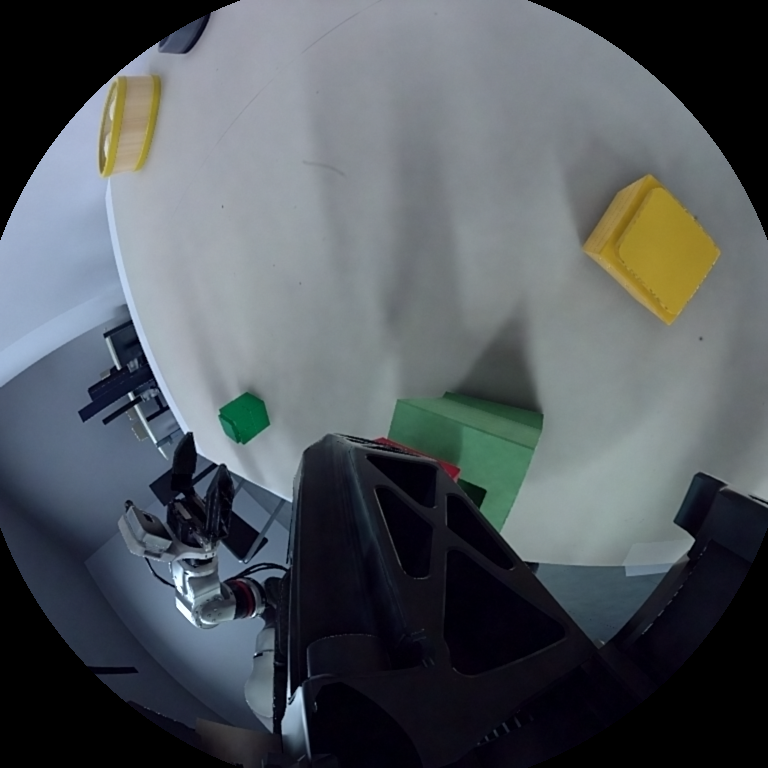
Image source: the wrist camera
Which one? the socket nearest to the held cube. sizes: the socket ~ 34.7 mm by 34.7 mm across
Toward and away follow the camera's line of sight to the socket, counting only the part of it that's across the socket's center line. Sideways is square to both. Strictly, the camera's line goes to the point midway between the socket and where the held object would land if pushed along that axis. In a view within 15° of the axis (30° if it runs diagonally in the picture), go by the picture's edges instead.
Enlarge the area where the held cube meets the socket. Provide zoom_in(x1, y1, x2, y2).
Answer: zoom_in(300, 320, 610, 630)
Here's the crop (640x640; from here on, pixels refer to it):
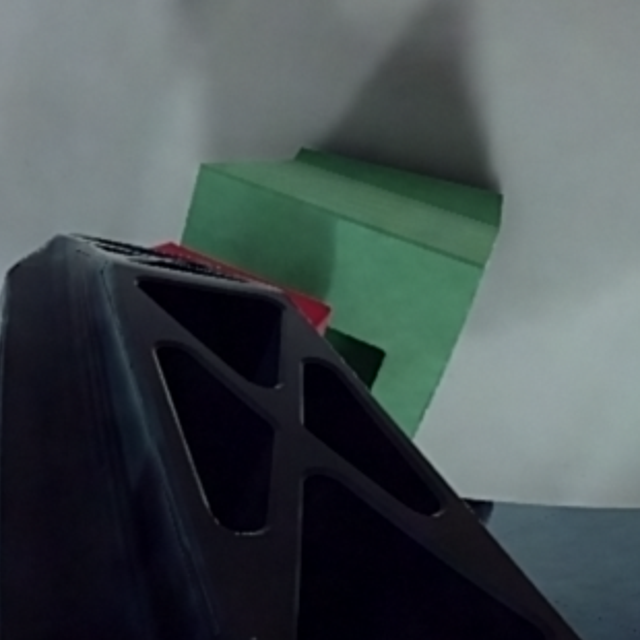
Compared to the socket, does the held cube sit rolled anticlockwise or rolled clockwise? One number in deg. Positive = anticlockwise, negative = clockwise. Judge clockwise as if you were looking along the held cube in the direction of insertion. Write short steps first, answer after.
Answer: Across its leading end, its midline runs from (147, 317) to (302, 388)
Matched to the socket, that would run from (147, 317) to (302, 388)
So it's rolled about 0°
Answer: 0
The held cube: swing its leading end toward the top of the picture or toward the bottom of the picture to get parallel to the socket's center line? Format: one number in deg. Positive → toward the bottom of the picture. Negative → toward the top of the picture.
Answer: 5
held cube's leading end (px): (221, 352)
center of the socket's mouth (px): (269, 393)
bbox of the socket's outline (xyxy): [173, 276, 387, 502]
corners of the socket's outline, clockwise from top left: (217, 276), (387, 351), (318, 502), (173, 421)
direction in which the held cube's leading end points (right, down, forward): [0.48, 0.01, 0.88]
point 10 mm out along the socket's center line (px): (243, 413)
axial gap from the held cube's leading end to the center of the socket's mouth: 6.9 mm
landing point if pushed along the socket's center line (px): (239, 342)
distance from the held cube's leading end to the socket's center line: 11.4 mm
